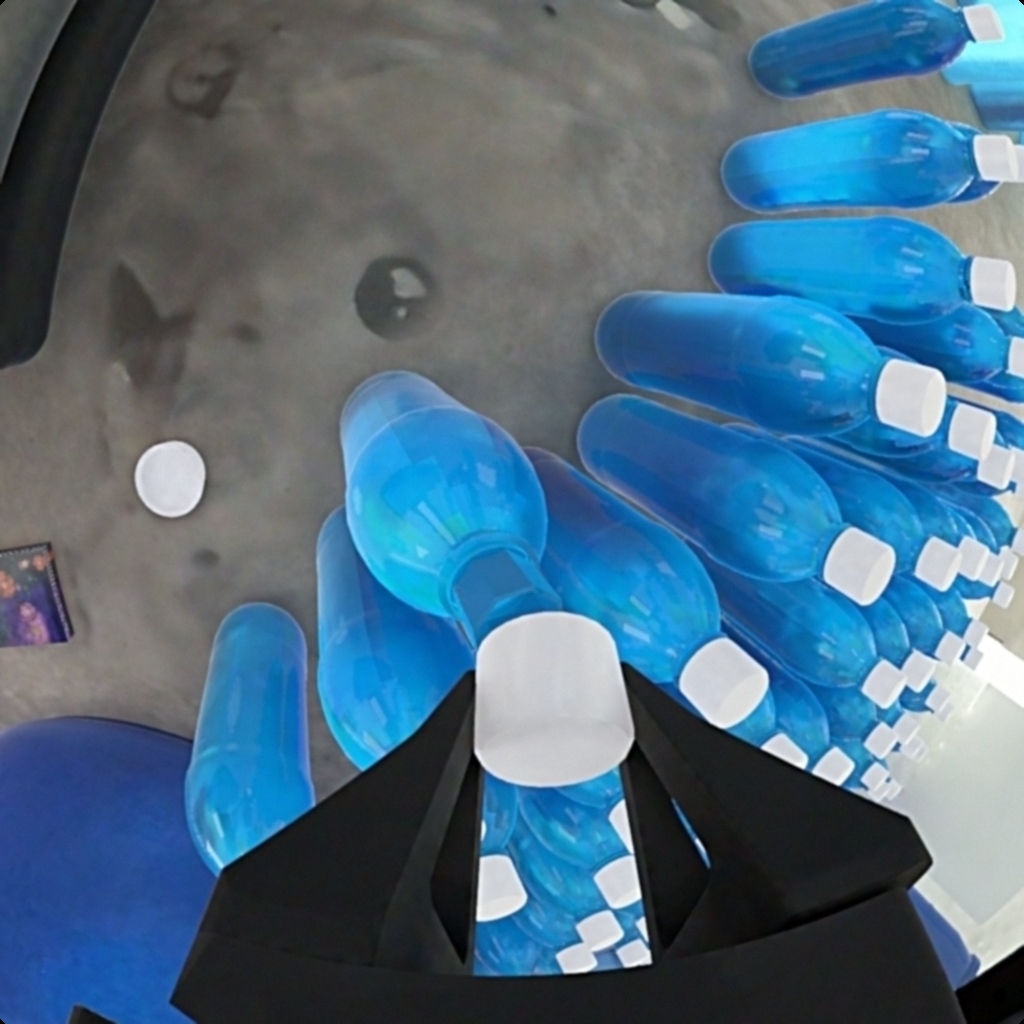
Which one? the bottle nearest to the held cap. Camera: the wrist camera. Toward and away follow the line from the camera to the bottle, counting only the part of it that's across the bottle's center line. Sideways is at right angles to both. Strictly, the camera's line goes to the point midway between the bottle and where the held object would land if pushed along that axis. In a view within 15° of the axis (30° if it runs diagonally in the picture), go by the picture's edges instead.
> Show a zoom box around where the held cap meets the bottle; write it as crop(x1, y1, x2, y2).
crop(370, 510, 700, 840)
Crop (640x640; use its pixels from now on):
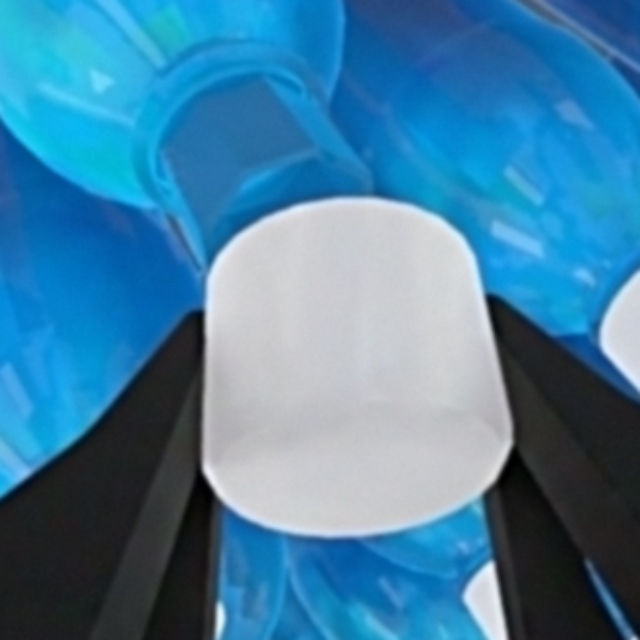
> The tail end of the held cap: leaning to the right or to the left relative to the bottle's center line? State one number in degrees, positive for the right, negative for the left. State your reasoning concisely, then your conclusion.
Leading end at (342, 292)
20 mm back along its center line: (357, 443)
If it were straight, that would be at (422, 411)
The difference has a component of 72.1 px to the left
At about 10.08 px/mm, that's 72.1 / 10.08 = 7.2 mm
Its tail end leans asin(7.2 / 20) = 21° that way, so its leading end points to the right
Final answer: -21
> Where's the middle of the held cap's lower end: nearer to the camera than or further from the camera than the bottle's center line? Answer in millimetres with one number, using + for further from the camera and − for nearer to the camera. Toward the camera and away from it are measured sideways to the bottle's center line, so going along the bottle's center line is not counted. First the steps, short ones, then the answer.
Leading end at (342, 292), bottle at (291, 231)
Gap along the axis ≈ 17.7 mm
Pushed straight on, it lands at (287, 208)
Its miss has a component of 21.0 px nearer to the camera
Scale that way ≈ 5.83 px/mm
Offset = 21.0 / 5.83 = 3.6 mm
Final answer: -3.6
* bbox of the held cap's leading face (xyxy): [207, 198, 476, 368]
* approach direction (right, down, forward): [-0.34, -0.37, 0.86]
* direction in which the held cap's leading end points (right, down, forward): [-0.03, -0.55, 0.83]
